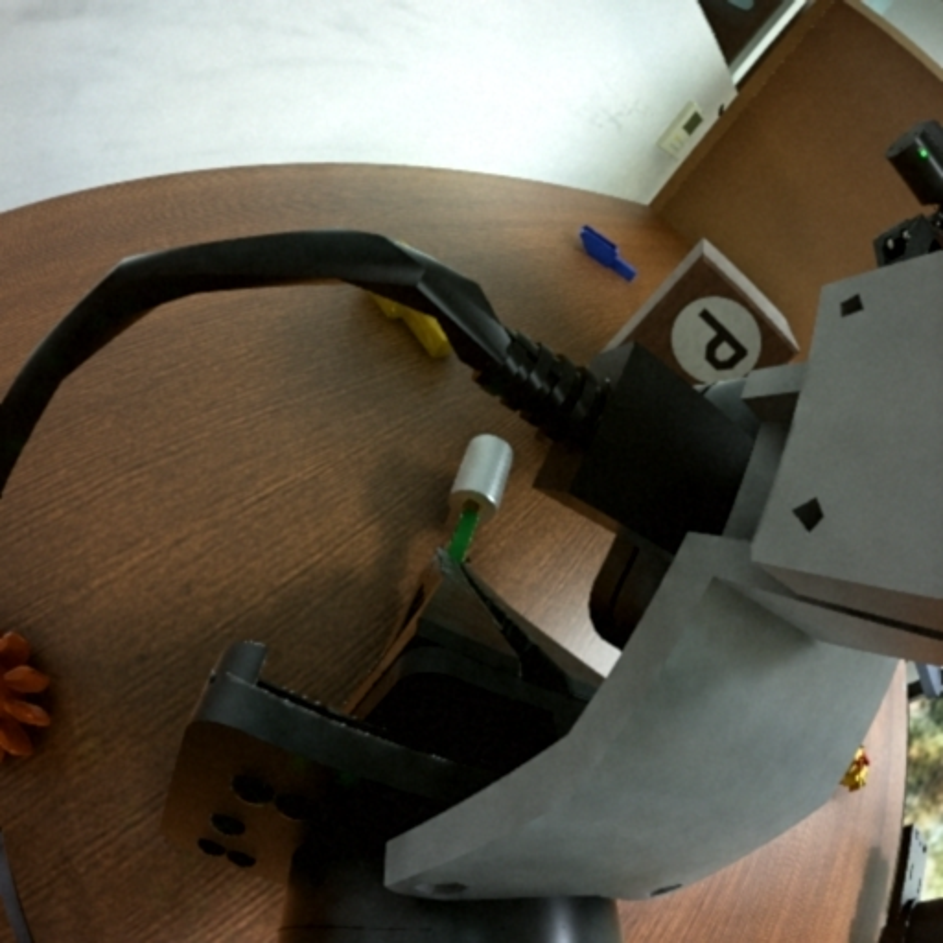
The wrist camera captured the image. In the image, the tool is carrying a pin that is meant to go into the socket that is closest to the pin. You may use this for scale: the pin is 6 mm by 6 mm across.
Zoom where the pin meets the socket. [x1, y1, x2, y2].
[380, 420, 570, 610]
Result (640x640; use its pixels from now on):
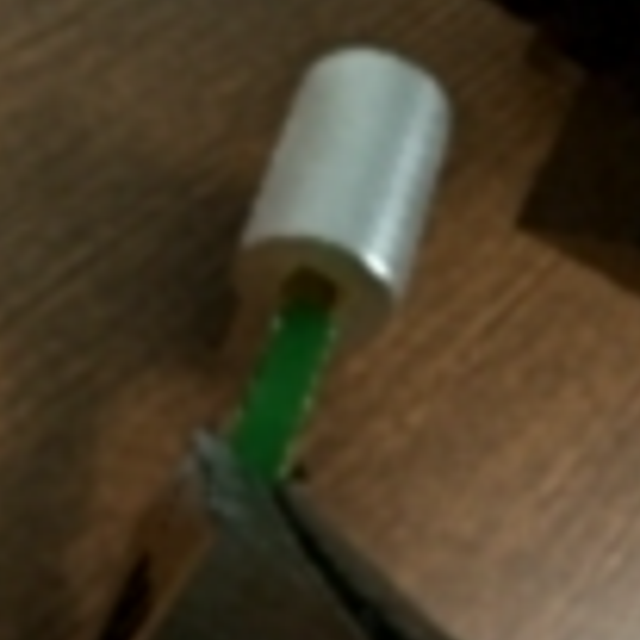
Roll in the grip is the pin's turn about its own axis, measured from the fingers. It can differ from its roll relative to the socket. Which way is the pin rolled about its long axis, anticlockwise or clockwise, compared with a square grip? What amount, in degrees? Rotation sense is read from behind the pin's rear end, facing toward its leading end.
Unclear from this view: somewhere between 4° anticlockwise and 46° anticlockwise. A closer look or another angle would help.
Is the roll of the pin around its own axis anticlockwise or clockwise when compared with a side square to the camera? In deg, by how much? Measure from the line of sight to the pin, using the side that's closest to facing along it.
Hard to tell from this view: probably between 9° clockwise and 32° anticlockwise. I'd look again from closer, or from another side.
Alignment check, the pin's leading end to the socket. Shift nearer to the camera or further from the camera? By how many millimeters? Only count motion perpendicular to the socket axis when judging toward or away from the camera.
3.3 mm nearer
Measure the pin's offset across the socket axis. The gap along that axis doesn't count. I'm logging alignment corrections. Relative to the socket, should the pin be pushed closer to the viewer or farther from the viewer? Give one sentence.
It should be pushed closer to the viewer.
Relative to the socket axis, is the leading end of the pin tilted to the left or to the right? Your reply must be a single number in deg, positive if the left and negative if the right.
-2
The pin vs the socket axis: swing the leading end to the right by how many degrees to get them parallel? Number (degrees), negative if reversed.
-2
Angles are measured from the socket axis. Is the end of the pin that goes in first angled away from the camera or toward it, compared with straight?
toward
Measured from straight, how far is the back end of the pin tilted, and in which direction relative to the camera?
5°, away from the camera
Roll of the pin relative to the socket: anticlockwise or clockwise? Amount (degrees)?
Unclear from this view: probably between 7° clockwise and 34° anticlockwise. A closer look or another angle would help.
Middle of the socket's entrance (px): (313, 292)
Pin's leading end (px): (309, 312)
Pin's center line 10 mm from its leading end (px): (280, 387)
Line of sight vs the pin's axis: 57°
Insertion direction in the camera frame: [0.25, -0.69, 0.68]
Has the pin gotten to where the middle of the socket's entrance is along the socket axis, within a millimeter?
Yes
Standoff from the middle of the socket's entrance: 0.2 mm
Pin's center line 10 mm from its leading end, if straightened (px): (285, 384)
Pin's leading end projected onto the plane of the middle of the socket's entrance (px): (309, 311)
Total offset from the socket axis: 3.3 mm
